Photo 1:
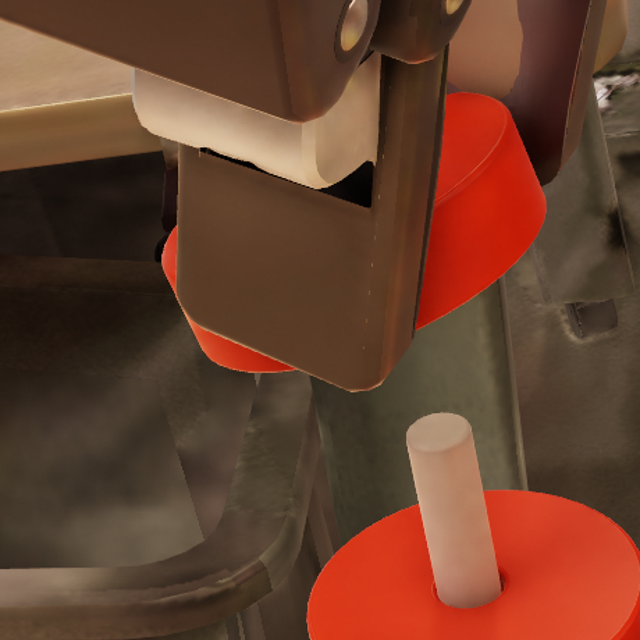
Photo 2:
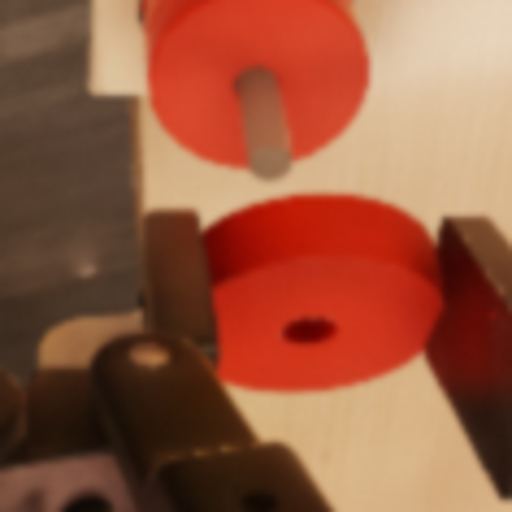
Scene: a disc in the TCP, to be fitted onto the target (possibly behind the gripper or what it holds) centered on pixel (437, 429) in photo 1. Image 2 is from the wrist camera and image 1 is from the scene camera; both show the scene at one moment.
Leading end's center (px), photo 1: x=371, y=272
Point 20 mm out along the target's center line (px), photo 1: x=404, y=264
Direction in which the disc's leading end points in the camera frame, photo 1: [0.42, 0.84, 0.35]
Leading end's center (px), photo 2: x=305, y=269
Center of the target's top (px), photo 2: x=271, y=165
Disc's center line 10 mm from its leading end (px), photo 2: x=312, y=331
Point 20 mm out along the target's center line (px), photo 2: x=286, y=255
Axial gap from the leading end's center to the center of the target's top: 21 mm
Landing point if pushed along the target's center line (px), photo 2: x=288, y=176
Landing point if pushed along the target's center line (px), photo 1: x=406, y=442
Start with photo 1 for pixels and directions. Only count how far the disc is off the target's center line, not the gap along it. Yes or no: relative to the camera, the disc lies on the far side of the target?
No
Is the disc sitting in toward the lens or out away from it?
in
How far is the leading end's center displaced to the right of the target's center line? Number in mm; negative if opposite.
-3
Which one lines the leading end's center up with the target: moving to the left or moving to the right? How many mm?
Right, 3 mm
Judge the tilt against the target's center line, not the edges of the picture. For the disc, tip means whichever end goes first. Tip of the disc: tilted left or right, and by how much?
Right by 12°
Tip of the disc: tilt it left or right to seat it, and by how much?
Left by 12°
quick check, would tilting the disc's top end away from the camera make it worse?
yes
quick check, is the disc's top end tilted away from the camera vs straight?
yes
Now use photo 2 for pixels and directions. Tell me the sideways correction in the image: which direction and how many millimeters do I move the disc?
Left, 2 mm
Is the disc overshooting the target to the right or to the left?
right
